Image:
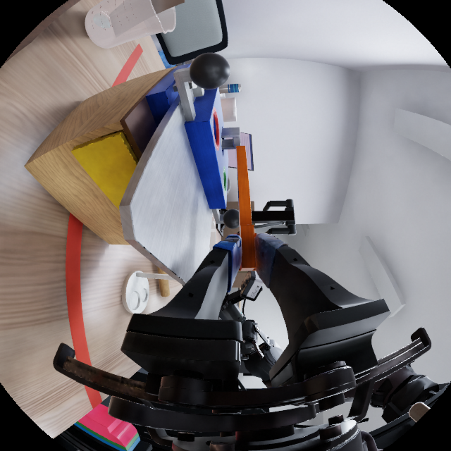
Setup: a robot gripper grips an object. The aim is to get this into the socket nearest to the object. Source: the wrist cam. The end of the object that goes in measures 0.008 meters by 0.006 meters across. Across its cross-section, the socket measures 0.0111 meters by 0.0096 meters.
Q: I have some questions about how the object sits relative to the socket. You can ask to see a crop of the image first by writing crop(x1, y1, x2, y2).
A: crop(180, 100, 280, 200)
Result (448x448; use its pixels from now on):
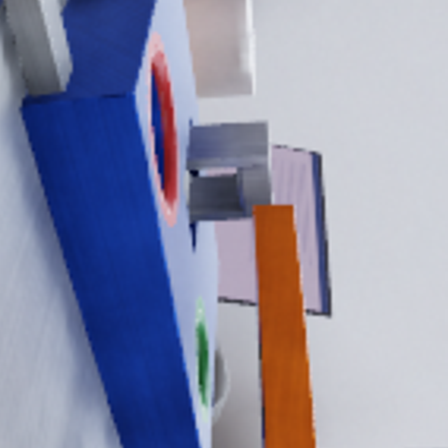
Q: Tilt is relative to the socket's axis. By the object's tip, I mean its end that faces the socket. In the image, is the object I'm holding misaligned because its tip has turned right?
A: No
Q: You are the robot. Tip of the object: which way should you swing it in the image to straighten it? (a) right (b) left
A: a
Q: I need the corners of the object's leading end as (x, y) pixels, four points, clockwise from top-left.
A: [252, 202], [293, 202], [292, 219], [252, 220]
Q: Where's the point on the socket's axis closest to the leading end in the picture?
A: [210, 207]
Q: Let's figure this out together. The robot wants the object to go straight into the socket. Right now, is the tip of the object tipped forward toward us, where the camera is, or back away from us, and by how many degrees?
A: Forward toward us, 11.8 degrees.
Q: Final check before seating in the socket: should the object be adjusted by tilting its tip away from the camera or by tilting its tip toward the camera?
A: It should be adjusted by tilting its tip 11.8° away from the camera.
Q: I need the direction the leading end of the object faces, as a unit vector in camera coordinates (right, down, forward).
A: [-0.01, -0.95, 0.31]
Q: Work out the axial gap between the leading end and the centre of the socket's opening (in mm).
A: 6.2 mm
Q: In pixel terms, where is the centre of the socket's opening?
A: [211, 190]
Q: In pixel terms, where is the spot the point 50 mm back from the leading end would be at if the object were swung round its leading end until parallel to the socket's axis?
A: [276, 400]
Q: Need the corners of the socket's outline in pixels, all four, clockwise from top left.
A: [180, 172], [237, 169], [241, 208], [186, 211]
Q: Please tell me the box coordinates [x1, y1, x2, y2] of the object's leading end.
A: [252, 202, 293, 220]
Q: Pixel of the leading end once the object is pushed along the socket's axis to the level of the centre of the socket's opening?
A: [272, 193]
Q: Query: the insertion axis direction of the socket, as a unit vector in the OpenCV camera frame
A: [0.04, -0.87, 0.50]
